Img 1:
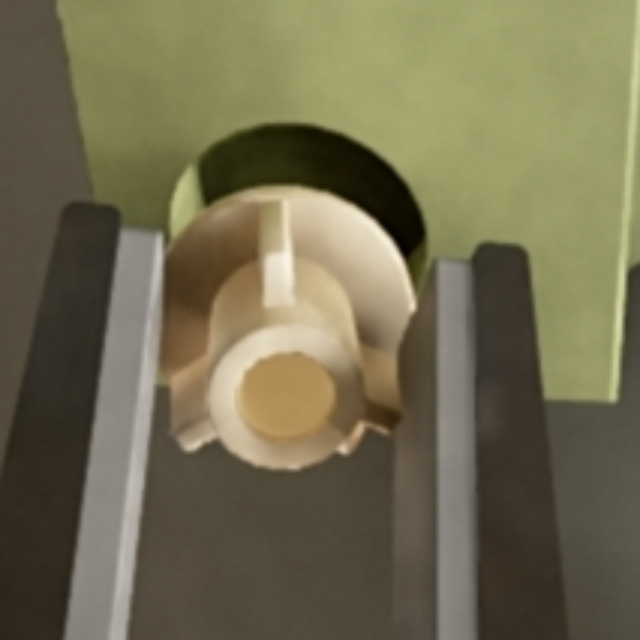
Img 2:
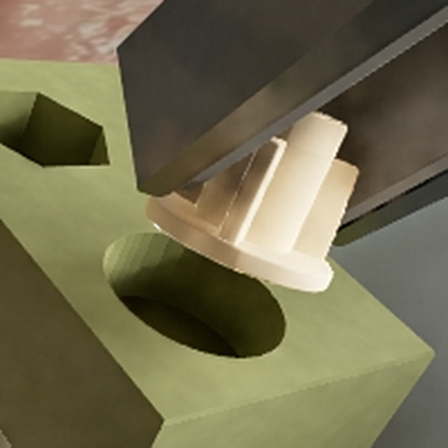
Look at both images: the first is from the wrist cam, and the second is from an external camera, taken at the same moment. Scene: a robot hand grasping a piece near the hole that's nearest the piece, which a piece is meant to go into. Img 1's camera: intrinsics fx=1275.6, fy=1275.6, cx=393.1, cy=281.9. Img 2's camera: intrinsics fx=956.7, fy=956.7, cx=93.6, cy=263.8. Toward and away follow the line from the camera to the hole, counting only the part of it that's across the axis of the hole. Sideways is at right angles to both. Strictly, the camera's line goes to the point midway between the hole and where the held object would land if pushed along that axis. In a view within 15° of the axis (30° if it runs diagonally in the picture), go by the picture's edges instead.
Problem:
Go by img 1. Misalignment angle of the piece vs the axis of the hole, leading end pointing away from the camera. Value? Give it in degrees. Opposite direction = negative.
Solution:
15
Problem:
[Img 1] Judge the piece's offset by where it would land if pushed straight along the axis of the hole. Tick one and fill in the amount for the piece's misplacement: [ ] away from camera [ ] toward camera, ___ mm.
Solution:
Away from camera, 2.3 mm
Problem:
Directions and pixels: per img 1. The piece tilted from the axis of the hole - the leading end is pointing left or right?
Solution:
left
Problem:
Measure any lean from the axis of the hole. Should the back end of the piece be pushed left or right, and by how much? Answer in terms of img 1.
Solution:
Left, 7°
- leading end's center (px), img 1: (281, 311)
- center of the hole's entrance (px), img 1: (298, 240)
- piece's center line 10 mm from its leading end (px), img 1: (283, 355)
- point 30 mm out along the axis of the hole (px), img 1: (231, 441)
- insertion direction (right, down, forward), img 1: [0.11, -0.54, 0.84]
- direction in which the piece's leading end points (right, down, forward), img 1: [-0.10, -0.35, 0.93]
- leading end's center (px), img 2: (233, 248)
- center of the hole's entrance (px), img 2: (195, 291)
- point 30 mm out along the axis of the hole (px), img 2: (300, 82)
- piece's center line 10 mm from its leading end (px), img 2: (267, 172)
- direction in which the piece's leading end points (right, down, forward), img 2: [-0.37, 0.89, 0.25]
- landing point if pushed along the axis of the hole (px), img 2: (205, 303)
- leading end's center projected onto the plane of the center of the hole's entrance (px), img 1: (297, 261)
